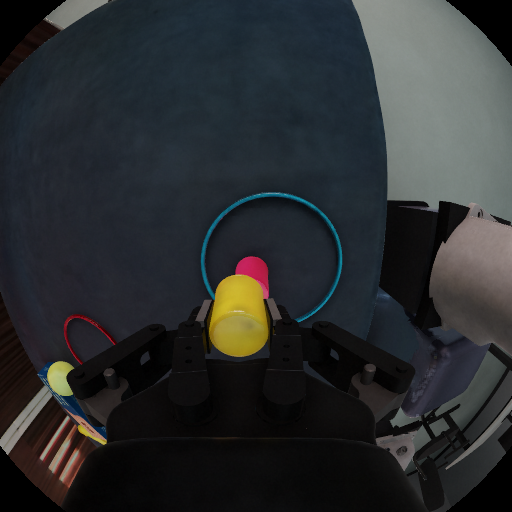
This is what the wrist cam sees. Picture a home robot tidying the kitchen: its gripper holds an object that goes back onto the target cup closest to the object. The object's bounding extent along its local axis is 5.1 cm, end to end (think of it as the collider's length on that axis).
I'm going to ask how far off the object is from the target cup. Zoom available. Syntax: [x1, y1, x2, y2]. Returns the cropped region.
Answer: [190, 260, 300, 370]
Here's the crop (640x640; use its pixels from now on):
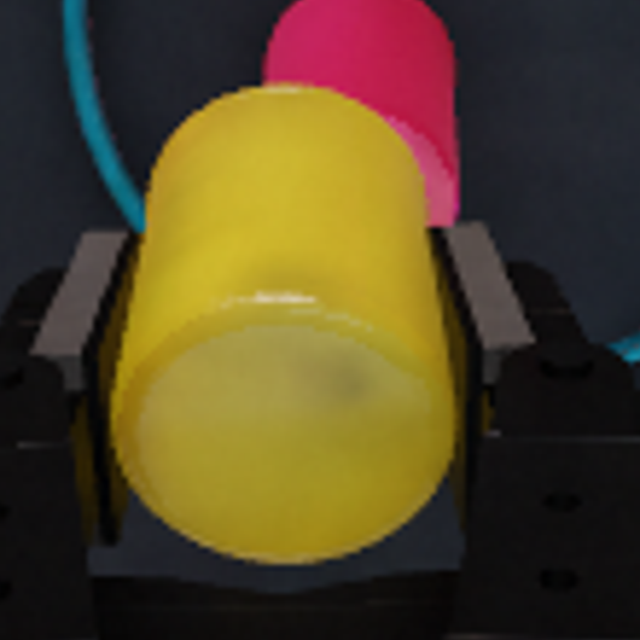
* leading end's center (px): [286, 214]
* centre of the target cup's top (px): [353, 205]
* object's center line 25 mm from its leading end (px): [285, 310]
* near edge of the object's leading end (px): [298, 83]
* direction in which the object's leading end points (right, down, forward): [-0.06, -0.27, 0.96]
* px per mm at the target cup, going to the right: 7.4
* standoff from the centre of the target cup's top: 2.6 mm
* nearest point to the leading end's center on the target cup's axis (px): [353, 214]
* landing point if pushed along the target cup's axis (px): [288, 205]

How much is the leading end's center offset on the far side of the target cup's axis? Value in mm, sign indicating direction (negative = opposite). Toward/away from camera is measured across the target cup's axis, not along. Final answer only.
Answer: 1.0

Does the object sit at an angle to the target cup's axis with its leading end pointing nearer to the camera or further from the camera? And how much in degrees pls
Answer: 0°

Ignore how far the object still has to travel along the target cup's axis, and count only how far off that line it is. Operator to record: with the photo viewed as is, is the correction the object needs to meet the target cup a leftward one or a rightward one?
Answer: Rightward

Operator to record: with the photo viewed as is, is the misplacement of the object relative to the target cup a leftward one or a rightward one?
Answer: Leftward
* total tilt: 3°
